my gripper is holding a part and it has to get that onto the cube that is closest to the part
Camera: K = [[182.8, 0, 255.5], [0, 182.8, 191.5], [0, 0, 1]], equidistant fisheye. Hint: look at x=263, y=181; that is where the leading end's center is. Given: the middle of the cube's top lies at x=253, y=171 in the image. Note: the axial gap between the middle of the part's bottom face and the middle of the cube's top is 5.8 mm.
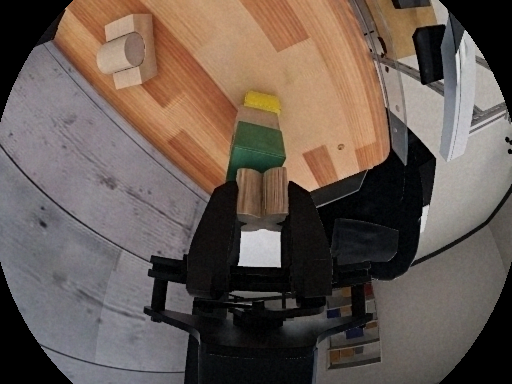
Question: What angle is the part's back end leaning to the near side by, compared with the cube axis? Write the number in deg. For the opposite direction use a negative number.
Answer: -10.1
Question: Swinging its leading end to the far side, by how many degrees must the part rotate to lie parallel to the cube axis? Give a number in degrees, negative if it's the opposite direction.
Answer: 10.1
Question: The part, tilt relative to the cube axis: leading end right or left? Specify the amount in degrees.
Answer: Right, 1.9°
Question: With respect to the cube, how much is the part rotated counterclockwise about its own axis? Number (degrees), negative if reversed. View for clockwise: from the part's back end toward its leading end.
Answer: 21.3
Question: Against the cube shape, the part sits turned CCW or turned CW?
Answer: CCW
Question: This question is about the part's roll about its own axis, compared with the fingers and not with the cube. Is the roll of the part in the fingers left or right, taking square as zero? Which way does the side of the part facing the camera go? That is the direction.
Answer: Left
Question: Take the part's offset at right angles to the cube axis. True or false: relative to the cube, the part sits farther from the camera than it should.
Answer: True
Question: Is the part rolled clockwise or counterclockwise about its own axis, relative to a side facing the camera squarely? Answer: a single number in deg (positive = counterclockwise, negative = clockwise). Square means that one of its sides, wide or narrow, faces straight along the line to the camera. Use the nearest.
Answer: 6.8
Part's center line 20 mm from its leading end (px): x=262, y=215
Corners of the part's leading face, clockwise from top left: x=236, y=167, x=286, y=166, x=286, y=192, x=244, y=193
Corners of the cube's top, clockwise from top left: x=232, y=145, x=287, y=157, x=270, y=192, x=224, y=184
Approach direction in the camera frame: [0.02, -0.75, 0.66]
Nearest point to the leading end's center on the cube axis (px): x=253, y=179
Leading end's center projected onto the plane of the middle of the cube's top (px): x=263, y=173
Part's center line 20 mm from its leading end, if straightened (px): x=263, y=211
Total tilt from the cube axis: 10.2°
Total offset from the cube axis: 5.6 mm
